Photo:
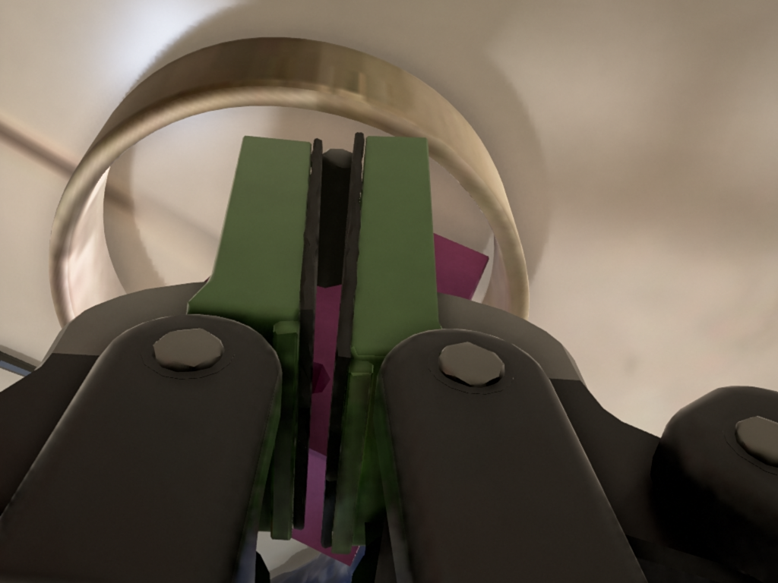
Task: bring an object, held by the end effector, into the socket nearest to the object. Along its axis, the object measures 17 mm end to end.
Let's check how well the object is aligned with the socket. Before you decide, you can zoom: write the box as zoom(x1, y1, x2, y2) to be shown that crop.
zoom(130, 80, 530, 480)
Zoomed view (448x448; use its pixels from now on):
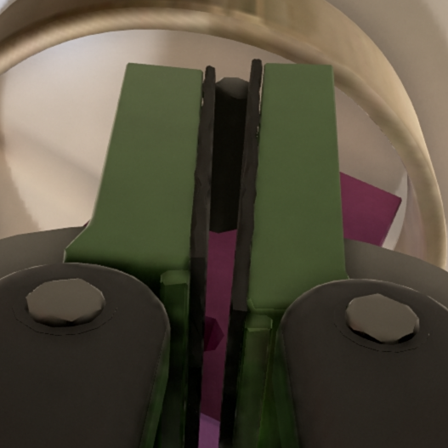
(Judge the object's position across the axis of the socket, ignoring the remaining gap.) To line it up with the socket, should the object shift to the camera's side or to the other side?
the camera's side
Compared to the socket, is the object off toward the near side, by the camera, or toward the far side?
Toward the far side, 3.9 mm.
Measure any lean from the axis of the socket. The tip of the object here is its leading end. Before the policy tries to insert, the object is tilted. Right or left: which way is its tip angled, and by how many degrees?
Right, 6 degrees
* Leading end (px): (217, 219)
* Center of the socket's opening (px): (193, 330)
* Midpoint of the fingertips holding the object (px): (221, 177)
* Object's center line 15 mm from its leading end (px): (235, 100)
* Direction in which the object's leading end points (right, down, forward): [-0.17, 0.80, 0.58]
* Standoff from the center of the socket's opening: 13.6 mm
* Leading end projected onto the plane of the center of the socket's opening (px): (193, 307)
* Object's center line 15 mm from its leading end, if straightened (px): (250, 104)
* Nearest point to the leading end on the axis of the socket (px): (218, 241)
